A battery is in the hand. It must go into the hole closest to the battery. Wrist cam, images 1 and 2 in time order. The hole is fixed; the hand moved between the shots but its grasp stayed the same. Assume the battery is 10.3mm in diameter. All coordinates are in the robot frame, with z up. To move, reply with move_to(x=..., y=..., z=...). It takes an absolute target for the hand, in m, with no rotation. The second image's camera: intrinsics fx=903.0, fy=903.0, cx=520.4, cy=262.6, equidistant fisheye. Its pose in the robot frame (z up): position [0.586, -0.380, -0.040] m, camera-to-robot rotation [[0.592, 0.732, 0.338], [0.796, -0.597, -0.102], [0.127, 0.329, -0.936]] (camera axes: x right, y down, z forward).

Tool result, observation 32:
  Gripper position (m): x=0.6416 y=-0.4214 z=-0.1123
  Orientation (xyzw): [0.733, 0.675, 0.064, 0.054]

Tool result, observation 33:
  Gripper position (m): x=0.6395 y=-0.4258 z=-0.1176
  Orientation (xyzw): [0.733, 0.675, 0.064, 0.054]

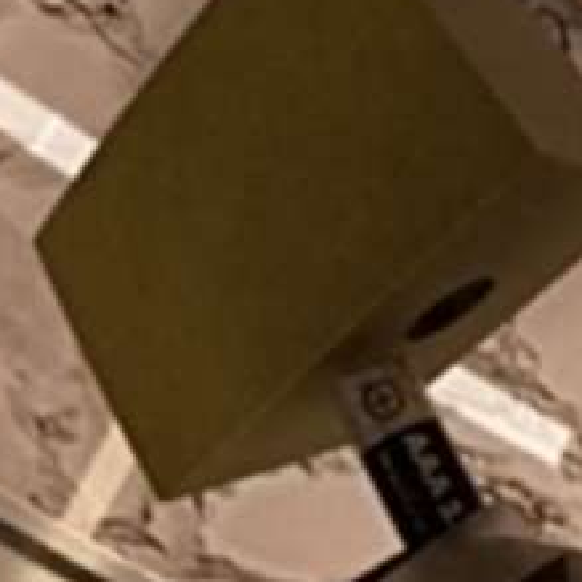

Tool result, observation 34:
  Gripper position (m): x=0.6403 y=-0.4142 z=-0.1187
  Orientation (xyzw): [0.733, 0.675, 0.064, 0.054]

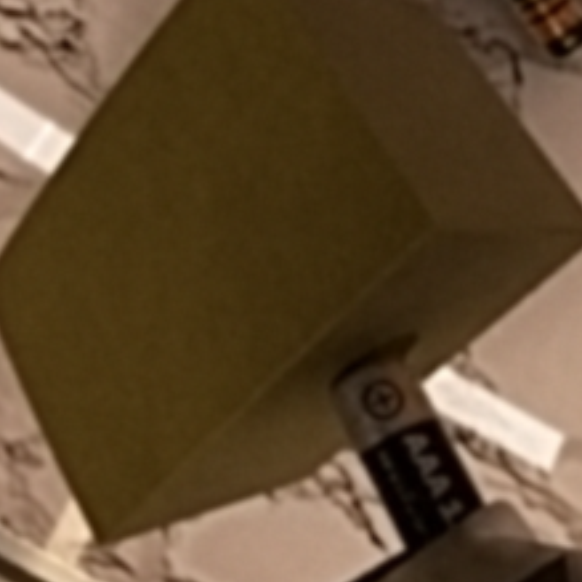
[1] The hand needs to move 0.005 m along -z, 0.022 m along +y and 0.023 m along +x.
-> move_to(x=0.6633, y=-0.3922, z=-0.1237)

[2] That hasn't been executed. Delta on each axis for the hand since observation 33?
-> x=0.0008 y=0.0116 z=-0.0011
